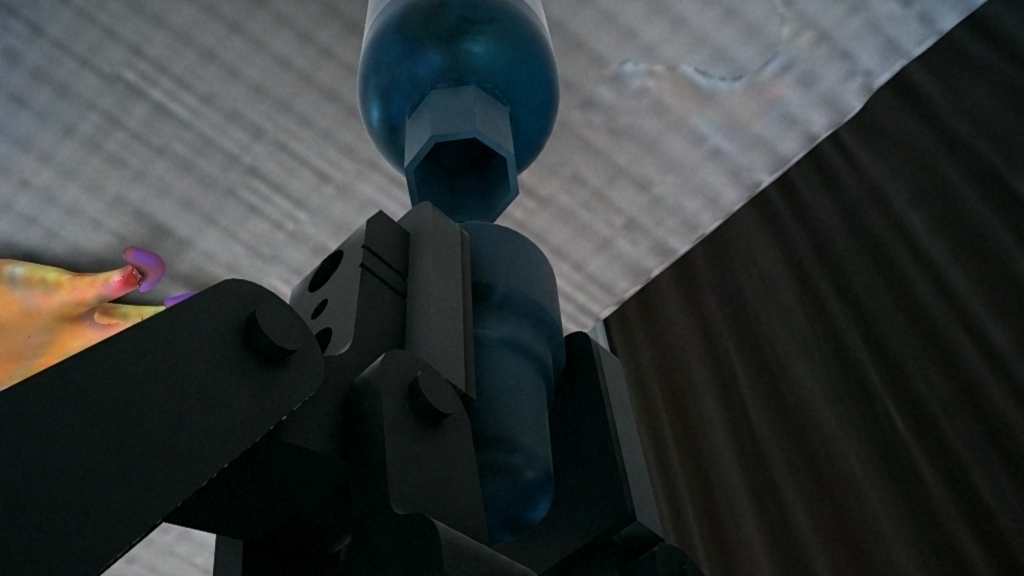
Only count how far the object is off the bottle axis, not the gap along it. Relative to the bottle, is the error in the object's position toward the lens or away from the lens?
Away from the lens
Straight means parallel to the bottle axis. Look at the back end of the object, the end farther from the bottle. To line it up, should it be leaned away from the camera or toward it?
Toward it
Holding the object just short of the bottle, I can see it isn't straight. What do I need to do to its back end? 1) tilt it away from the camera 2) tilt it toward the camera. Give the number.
2
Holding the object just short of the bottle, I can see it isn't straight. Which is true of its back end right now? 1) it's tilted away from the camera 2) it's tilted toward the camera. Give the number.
1
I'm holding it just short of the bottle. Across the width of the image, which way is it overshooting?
To the right.
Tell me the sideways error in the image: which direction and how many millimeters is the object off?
Right, 1.2 mm
